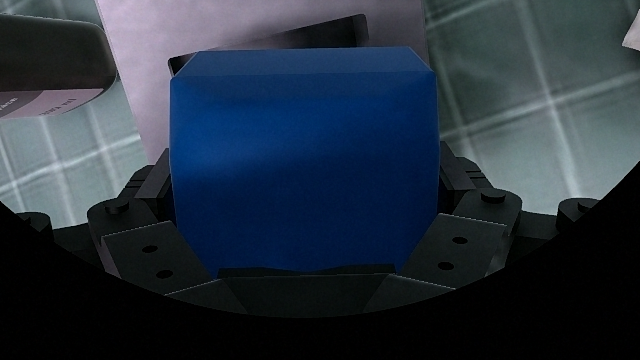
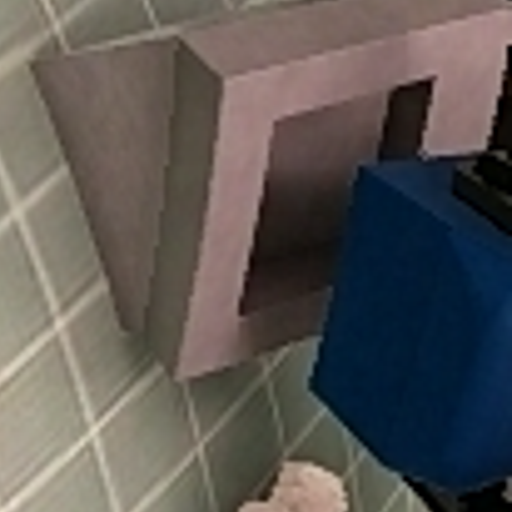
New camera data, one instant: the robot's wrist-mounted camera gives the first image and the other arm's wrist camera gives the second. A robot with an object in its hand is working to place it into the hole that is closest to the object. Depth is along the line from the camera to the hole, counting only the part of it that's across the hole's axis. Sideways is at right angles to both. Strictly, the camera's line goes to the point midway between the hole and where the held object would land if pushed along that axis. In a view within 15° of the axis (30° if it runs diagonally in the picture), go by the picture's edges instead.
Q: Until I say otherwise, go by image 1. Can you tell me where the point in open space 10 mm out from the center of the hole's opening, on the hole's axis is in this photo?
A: (294, 139)

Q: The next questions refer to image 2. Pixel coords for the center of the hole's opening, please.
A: (339, 200)

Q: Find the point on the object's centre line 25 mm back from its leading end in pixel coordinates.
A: (461, 317)

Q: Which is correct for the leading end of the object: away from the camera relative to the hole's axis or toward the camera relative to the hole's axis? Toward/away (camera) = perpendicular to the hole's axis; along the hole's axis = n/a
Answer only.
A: Away

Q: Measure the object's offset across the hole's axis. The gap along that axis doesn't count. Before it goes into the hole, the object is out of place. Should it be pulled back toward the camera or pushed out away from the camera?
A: Pulled back

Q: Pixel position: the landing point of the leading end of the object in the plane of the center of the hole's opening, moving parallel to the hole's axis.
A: (346, 199)

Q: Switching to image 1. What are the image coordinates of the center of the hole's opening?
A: (288, 129)

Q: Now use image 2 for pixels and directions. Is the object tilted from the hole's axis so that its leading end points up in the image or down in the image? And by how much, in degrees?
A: Down, 11°

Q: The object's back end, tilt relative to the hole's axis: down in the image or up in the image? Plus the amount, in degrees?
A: Up, 11°

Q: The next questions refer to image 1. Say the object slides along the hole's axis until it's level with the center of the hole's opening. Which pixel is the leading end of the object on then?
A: (288, 121)

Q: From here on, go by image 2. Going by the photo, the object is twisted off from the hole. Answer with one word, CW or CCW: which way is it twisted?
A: CW

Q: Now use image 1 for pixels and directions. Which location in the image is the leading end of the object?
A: (306, 151)

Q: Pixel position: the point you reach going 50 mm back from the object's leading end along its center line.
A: (307, 222)

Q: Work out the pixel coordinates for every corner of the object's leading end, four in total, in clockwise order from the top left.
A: (194, 51), (412, 46), (404, 239), (213, 244)

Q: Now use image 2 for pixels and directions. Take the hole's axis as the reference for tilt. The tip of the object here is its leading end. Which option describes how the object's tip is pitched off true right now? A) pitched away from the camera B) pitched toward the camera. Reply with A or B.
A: A

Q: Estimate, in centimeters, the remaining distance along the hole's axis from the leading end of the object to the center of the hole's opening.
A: 3.08 cm

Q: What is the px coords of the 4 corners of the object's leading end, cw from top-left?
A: (357, 165), (488, 150), (438, 358), (307, 390)

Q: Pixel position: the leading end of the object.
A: (404, 270)

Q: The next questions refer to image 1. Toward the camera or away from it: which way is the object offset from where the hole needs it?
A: Toward

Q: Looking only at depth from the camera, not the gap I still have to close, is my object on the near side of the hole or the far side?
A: It's on the near side.

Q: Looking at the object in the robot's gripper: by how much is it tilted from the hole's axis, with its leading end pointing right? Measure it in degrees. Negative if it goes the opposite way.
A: 10

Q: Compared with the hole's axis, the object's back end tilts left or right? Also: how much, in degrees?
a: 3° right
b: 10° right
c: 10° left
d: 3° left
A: c
